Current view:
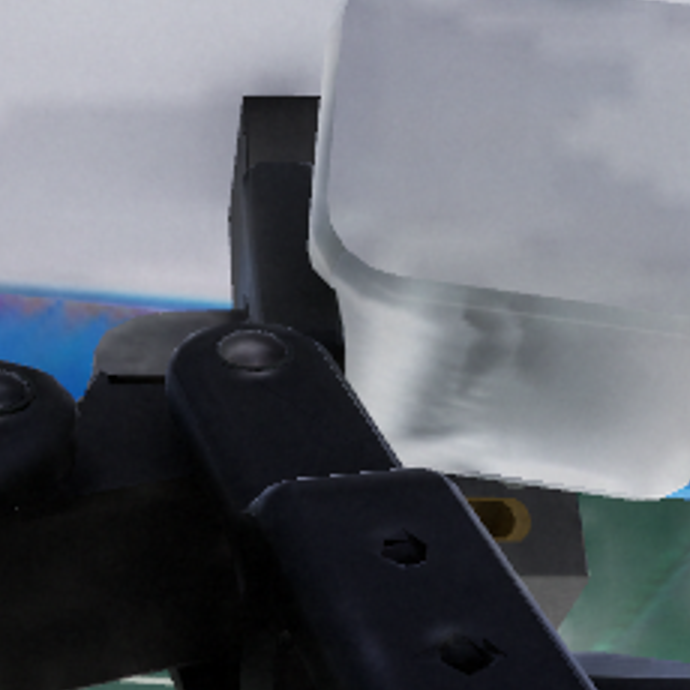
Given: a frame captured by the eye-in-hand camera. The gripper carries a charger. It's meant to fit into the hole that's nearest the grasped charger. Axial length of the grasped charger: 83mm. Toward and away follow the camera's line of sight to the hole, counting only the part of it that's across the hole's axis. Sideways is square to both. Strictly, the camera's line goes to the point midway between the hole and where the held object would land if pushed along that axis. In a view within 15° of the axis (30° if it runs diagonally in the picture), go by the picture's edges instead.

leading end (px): (433, 470)
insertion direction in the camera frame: [-0.03, 0.55, 0.84]
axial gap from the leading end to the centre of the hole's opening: 14.8 mm
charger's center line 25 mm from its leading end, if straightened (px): (470, 373)
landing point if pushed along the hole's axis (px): (415, 519)
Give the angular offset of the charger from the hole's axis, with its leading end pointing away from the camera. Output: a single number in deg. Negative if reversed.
6
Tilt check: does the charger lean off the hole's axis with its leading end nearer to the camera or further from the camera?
further
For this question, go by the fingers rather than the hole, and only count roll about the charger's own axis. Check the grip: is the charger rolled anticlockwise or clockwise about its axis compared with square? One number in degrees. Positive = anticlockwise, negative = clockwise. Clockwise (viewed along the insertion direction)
-5
